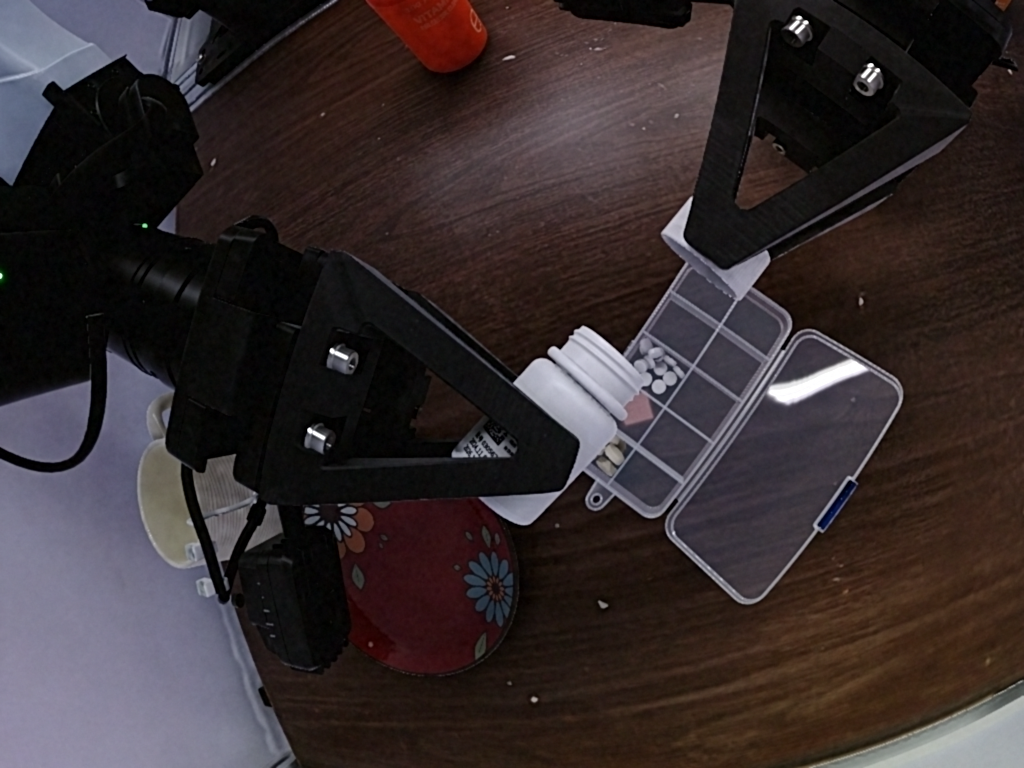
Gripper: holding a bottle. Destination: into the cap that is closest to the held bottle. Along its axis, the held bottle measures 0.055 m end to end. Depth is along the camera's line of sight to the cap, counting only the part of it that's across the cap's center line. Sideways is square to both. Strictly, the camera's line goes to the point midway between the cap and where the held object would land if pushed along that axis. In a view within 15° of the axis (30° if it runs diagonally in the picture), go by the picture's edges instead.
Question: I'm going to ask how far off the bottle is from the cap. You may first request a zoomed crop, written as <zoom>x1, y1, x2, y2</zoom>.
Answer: <zoom>460, 170, 750, 460</zoom>
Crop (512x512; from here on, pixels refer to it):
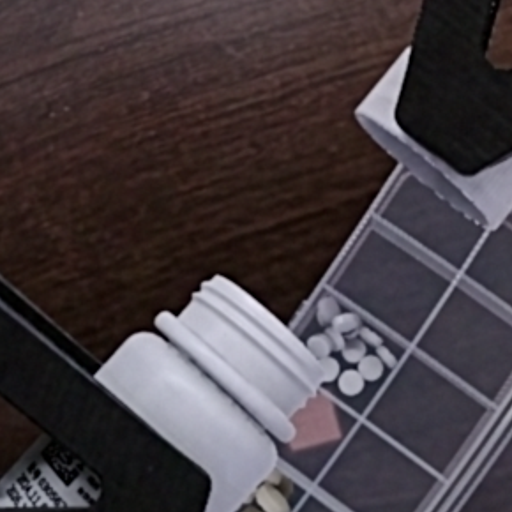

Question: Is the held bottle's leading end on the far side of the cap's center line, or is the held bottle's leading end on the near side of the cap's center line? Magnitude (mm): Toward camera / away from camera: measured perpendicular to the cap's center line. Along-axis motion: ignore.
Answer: Unclear from this view: probably between 8 mm to the near side and 3 mm to the far side. I'd look again from closer, or from another side.

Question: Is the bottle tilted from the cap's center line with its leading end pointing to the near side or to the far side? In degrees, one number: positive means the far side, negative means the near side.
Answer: 13

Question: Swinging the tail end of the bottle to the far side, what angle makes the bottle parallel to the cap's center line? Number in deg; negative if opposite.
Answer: 13
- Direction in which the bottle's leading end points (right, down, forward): [0.67, -0.74, -0.08]
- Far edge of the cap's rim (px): [418, 177]

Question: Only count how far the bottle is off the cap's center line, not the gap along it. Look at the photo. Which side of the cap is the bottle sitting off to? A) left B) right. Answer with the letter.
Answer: A

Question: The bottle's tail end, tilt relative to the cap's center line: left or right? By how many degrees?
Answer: Left, 2°
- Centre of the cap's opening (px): [424, 171]
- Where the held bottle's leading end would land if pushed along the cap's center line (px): [409, 159]
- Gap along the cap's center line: 36 mm
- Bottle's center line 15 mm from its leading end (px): [211, 392]
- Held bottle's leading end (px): [271, 325]
